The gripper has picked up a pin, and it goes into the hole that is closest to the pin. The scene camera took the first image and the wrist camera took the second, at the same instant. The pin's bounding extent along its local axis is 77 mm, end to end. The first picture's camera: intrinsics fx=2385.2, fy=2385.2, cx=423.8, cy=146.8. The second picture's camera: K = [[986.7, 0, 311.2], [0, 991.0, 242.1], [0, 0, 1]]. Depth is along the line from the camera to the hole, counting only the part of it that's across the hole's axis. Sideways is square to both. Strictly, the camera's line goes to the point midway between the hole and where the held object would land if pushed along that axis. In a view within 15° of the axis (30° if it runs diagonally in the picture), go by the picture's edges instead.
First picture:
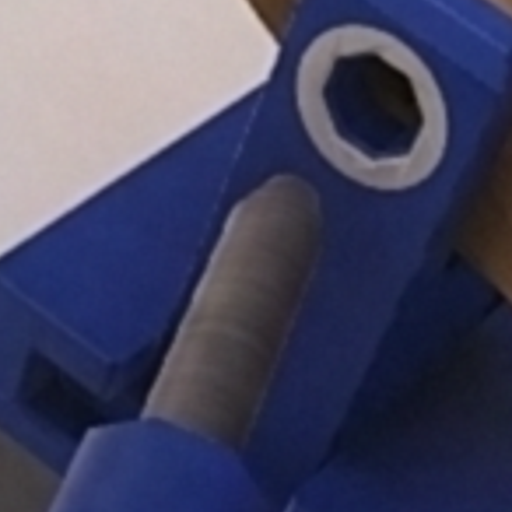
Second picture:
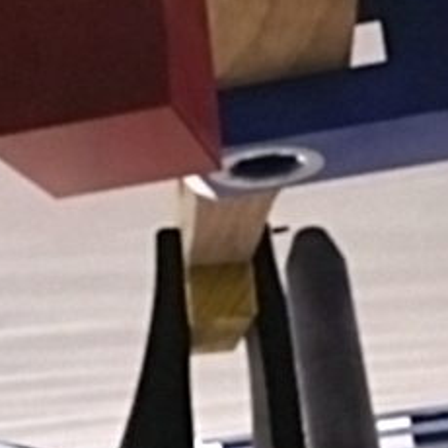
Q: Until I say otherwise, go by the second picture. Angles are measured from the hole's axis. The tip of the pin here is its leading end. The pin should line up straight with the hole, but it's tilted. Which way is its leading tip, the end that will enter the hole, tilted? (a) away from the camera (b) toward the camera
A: a
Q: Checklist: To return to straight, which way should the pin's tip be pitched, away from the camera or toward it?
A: The tip should be pitched 20.8° toward the camera.
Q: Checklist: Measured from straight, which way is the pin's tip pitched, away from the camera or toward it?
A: The tip is pitched 20.8° away from the camera.
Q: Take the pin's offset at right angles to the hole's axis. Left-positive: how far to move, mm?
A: 4 mm
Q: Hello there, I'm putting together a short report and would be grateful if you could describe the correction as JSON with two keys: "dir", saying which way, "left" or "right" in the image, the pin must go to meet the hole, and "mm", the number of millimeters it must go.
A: {"dir": "left", "mm": 4}
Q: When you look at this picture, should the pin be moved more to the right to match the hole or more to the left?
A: left
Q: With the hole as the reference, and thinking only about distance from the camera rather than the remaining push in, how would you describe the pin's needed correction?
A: Further from the camera
